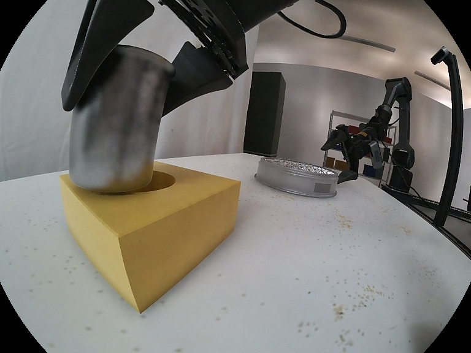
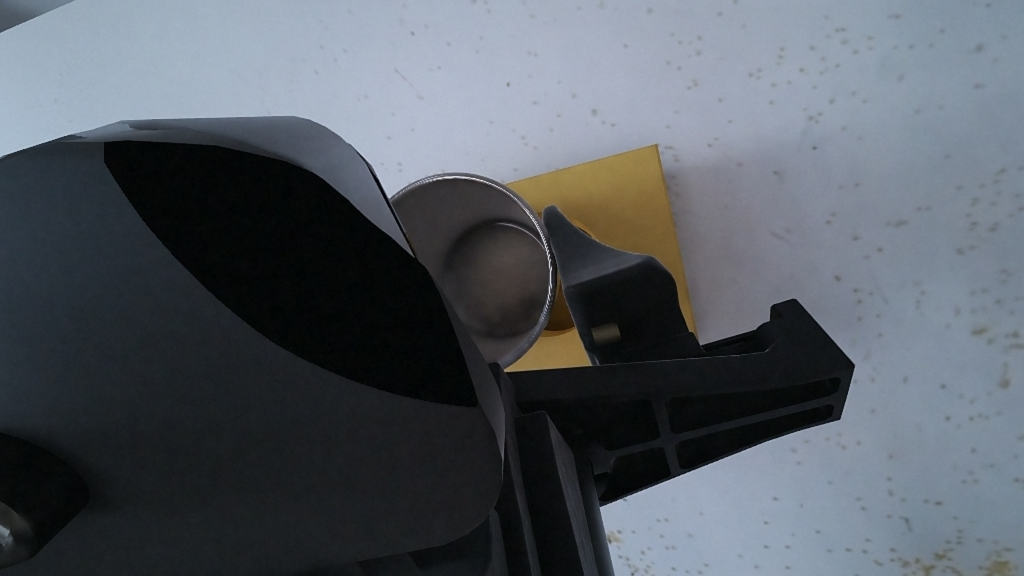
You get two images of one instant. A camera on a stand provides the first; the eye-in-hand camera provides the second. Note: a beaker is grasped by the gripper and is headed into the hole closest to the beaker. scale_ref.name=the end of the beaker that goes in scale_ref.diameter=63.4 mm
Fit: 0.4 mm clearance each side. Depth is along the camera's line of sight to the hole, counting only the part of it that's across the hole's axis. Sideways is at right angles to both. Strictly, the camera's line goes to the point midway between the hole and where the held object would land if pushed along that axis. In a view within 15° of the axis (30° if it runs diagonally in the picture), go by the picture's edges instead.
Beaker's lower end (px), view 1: (110, 179)
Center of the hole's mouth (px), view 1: (136, 178)
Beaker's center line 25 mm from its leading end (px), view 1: (112, 143)
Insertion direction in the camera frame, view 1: [-0.13, 0.97, 0.22]
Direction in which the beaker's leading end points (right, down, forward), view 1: [-0.19, 0.97, 0.18]
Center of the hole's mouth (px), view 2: (543, 274)
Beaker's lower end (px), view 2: (500, 278)
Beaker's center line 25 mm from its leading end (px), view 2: (489, 278)
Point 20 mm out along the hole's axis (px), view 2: (536, 273)
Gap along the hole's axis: 2.6 mm
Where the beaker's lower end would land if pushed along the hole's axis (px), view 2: (501, 278)
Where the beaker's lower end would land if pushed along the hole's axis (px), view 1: (110, 182)
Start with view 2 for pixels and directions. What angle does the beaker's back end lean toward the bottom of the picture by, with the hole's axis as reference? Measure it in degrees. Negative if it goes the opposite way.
1
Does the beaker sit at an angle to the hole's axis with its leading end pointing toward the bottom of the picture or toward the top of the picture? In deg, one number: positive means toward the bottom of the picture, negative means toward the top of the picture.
-1
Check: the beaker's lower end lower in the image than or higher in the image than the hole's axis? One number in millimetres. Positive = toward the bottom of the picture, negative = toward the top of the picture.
2.0
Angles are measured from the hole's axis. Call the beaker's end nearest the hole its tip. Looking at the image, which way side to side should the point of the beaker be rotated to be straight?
Right
